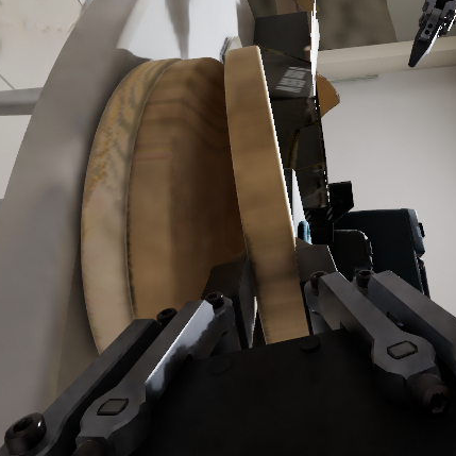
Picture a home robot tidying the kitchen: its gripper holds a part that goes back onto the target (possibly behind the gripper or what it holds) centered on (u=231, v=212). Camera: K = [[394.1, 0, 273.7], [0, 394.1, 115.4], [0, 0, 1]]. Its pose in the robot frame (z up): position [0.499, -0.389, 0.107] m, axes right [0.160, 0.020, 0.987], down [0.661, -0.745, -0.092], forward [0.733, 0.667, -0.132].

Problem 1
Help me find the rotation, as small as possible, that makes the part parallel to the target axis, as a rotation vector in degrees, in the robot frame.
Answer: [9, -2, 0]
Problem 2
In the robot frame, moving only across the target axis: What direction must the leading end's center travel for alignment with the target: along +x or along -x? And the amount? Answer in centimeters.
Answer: 0.4 cm +x
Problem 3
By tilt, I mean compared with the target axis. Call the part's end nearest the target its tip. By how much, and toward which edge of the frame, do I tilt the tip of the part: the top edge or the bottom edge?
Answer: 7° toward the top edge
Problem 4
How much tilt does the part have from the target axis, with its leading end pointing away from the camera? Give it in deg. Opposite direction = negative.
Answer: -6
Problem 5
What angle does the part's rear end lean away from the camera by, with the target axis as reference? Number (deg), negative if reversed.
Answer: 6
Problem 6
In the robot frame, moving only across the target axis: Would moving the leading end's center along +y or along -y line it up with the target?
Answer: +y
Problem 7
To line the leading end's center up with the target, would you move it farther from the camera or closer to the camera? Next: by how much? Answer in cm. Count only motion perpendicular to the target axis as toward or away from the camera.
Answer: Can't tell exactly from this view: probably between 0.4 cm closer and 0.8 cm farther. A closer look or another angle would help.
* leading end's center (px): [259, 208]
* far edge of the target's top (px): [260, 210]
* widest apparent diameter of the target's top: 346 px
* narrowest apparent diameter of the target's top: 91 px
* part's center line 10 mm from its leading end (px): [274, 206]
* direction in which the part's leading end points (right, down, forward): [-0.98, 0.19, 0.00]
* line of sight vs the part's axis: 86 degrees
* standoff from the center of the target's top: 2.0 cm
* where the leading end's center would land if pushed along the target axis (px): [229, 210]
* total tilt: 9 degrees
